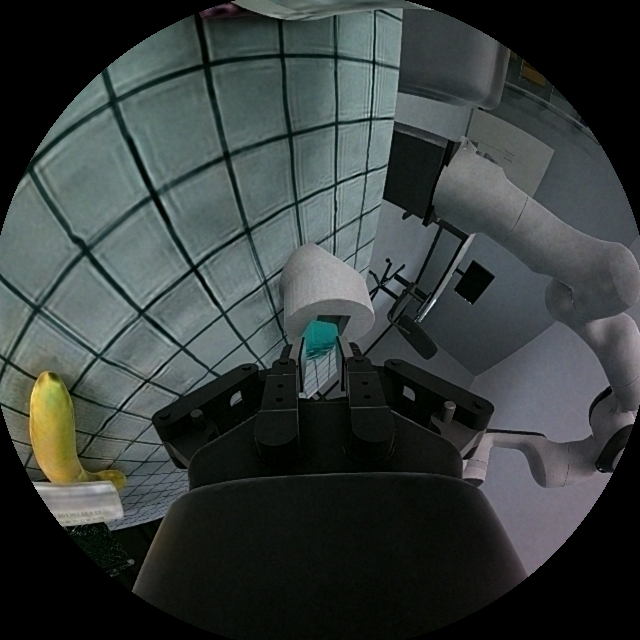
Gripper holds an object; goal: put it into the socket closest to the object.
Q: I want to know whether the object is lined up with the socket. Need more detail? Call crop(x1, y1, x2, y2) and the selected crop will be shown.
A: crop(270, 270, 400, 400)
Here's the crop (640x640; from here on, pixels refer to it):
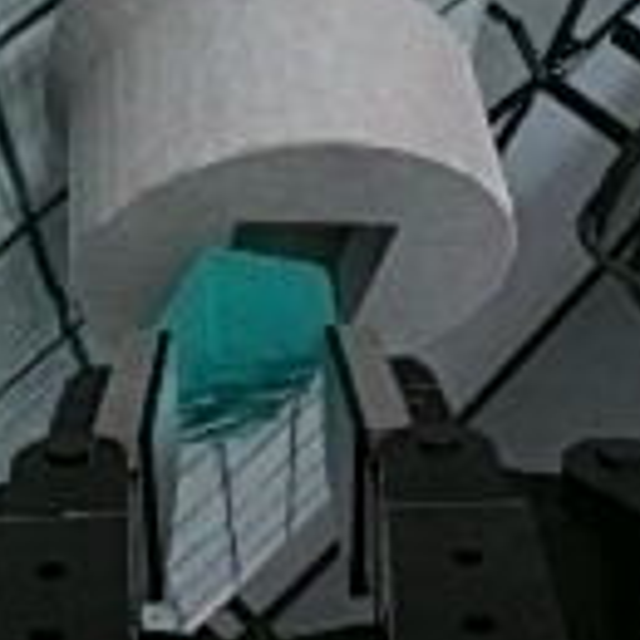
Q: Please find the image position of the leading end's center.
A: (230, 303)
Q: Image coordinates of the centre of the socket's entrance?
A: (296, 282)
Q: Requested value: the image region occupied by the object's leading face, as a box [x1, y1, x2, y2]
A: [141, 243, 327, 354]
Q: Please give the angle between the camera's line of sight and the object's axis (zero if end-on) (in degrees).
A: 59°
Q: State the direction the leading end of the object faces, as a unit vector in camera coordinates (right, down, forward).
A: [-0.08, -0.82, 0.56]
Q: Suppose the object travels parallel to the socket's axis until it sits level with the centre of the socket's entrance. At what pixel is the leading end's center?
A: (230, 301)
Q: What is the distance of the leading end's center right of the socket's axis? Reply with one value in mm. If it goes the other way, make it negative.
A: -10
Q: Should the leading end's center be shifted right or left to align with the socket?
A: right
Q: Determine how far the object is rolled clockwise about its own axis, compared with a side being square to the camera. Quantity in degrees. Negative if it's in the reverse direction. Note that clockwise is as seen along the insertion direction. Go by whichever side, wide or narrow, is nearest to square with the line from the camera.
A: 24
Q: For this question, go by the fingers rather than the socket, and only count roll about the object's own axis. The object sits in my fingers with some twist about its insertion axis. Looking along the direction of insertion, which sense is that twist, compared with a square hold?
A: Clockwise
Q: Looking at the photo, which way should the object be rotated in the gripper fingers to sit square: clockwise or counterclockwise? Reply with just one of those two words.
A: counterclockwise
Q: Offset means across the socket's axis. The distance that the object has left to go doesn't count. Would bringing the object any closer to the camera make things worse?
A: No
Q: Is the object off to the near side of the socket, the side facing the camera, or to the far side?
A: far
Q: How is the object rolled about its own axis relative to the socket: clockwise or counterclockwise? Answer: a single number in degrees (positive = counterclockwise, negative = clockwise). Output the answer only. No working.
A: -13
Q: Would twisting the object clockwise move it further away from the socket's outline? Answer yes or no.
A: Yes
